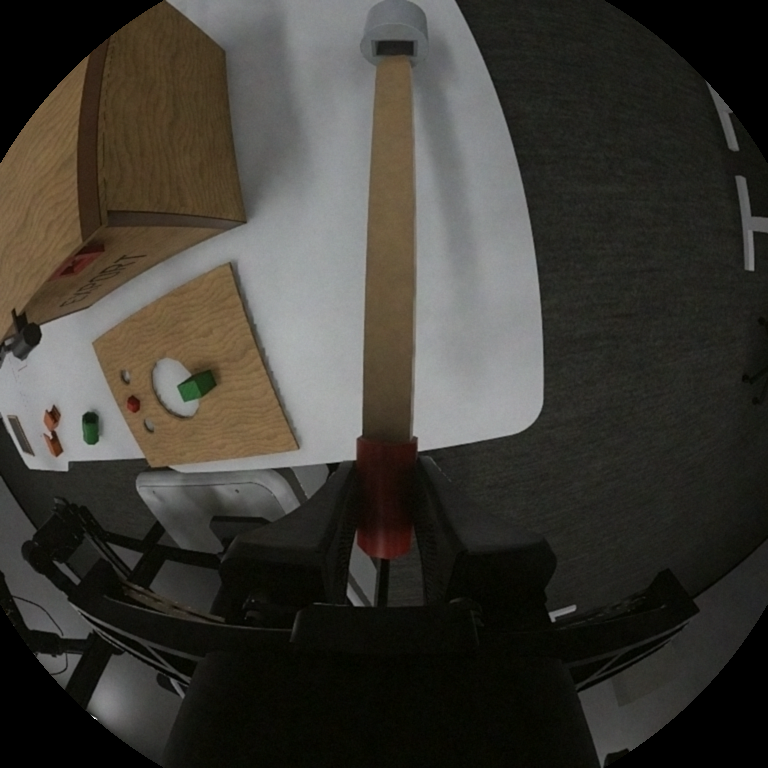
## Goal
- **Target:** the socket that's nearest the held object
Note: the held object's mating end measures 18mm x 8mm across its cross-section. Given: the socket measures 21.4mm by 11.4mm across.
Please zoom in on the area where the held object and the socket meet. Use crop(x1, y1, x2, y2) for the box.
crop(320, 10, 440, 130)
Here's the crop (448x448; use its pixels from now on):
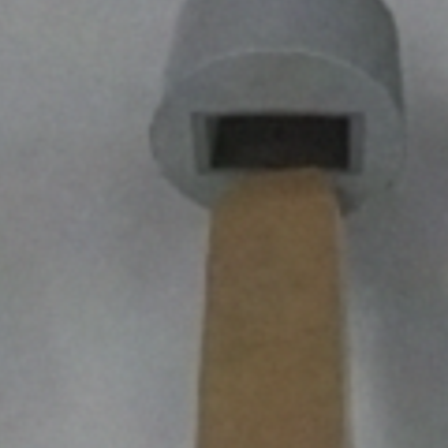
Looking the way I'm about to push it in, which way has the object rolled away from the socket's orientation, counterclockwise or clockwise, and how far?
Counterclockwise, 11°.
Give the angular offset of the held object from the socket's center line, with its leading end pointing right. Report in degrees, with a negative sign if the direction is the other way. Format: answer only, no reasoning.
-1
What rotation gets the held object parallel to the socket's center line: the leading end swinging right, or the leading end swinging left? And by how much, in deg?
1° right
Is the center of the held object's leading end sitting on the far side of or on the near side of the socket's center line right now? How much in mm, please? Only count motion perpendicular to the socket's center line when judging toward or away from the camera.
3.9 mm to the far side
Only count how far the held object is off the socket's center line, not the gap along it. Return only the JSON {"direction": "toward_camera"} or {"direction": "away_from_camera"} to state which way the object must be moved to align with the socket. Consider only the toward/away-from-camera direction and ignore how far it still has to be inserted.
{"direction": "toward_camera"}
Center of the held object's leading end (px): (278, 176)
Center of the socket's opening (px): (278, 142)
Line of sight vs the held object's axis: 33°
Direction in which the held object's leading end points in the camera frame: [0.02, -1.00, -0.07]
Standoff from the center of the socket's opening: 5.6 mm
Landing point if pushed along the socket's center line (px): (279, 160)
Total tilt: 1°
